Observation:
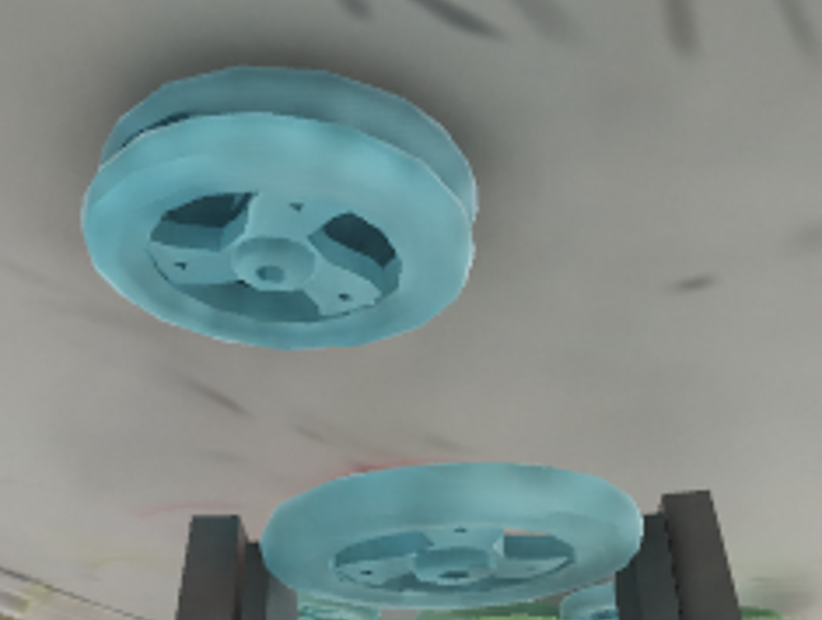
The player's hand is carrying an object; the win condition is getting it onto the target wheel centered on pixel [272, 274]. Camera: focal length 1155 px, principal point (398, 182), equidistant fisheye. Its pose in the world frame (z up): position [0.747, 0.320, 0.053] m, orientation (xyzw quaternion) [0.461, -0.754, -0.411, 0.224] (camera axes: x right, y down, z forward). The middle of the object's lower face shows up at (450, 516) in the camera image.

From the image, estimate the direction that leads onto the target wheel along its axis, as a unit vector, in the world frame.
[0.00, 0.00, -1.00]
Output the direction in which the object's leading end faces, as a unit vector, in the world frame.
[0.03, 0.06, -1.00]
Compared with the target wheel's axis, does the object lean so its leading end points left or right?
Left
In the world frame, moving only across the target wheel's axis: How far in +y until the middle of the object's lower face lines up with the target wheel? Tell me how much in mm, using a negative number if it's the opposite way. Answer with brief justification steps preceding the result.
Move right ≈ -15.2 mm, along [-0.52, -0.85, 0.00]
Move away from the camera ≈ -12.8 mm, along [-0.85, 0.52, 0.00]
y: -15.2 × -0.85 + -12.8 × 0.52 = 6.3 mm
Answer: 6.3
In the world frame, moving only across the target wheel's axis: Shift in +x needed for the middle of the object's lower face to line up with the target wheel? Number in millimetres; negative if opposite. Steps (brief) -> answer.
Move right ≈ -15.2 mm, along [-0.52, -0.85, 0.00]
Move away from the camera ≈ -12.8 mm, along [-0.85, 0.52, 0.00]
x: -15.2 × -0.52 + -12.8 × -0.85 = 18.8 mm
Answer: 18.8
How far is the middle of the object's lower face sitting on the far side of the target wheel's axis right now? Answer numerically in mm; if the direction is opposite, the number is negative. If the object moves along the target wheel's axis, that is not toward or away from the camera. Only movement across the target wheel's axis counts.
12.8
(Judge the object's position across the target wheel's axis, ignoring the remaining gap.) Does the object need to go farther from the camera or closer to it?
Closer to the camera, by 12.8 mm.
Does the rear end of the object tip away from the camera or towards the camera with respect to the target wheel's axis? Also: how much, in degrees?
0 deg
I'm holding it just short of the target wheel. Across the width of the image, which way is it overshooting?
To the right.
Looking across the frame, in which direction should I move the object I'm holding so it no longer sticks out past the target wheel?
To the left.
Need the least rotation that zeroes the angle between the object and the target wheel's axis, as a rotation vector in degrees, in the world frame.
[-3, 2, 0]
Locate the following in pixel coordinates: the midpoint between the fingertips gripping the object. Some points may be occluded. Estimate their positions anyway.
(453, 558)
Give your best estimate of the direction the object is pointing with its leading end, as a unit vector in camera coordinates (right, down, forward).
[-0.03, -0.83, 0.56]
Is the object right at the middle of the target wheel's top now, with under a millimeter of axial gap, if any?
No
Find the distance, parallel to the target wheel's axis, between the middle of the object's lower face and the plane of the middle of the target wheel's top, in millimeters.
14.4 mm
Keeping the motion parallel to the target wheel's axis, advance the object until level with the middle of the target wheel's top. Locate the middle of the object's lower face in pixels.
(454, 358)
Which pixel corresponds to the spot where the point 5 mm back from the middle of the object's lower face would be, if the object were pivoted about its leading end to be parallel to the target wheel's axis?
(449, 575)
